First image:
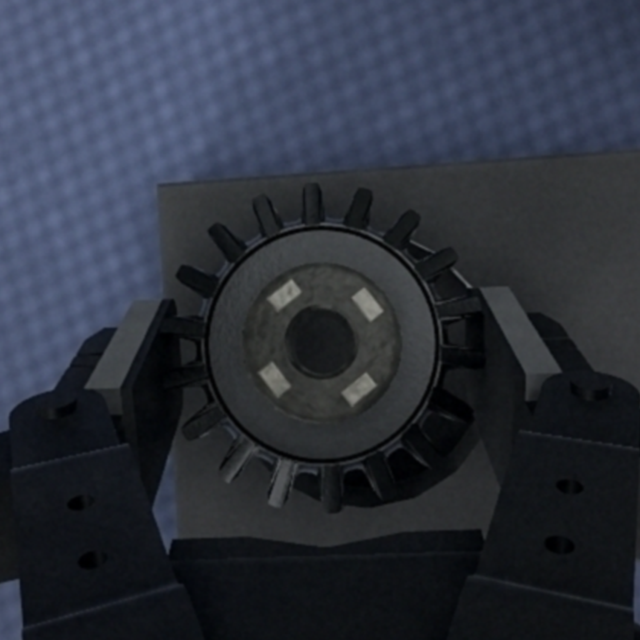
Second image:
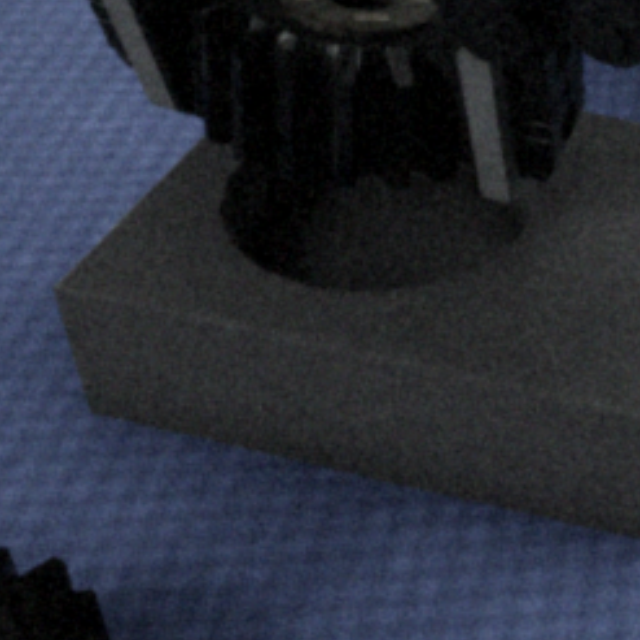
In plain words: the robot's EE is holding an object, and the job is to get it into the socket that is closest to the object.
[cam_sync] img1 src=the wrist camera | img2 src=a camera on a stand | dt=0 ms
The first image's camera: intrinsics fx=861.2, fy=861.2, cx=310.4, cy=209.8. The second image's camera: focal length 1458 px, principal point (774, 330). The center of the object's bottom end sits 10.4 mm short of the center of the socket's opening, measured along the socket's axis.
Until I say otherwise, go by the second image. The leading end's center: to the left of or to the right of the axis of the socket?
Left
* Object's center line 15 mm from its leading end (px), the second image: (360, 38)
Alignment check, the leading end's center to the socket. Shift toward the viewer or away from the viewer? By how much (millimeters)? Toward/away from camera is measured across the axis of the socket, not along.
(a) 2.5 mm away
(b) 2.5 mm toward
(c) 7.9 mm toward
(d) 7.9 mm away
c
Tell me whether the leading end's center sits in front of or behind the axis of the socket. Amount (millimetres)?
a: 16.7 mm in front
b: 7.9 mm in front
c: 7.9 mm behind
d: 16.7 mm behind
c
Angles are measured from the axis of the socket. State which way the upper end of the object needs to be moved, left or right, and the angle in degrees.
Left, 7 degrees
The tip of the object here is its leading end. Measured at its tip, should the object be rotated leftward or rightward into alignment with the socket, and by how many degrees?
Rightward, 7°
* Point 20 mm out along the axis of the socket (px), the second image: (370, 95)
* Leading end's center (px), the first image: (322, 345)
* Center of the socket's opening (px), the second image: (381, 194)
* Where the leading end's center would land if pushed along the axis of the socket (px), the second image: (363, 170)
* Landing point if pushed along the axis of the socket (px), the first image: (326, 339)
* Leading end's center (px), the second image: (357, 120)
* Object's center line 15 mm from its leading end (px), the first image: (322, 343)
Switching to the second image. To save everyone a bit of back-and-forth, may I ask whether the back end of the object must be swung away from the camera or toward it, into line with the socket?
Toward
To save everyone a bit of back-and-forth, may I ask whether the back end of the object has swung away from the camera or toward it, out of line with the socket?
Away
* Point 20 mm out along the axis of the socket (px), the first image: (356, 385)
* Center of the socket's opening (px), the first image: (359, 367)
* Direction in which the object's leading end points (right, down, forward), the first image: [0.02, 0.18, 0.98]
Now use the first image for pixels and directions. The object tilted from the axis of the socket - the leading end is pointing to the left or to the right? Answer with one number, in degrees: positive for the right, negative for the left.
-3
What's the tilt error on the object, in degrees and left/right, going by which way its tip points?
3° left
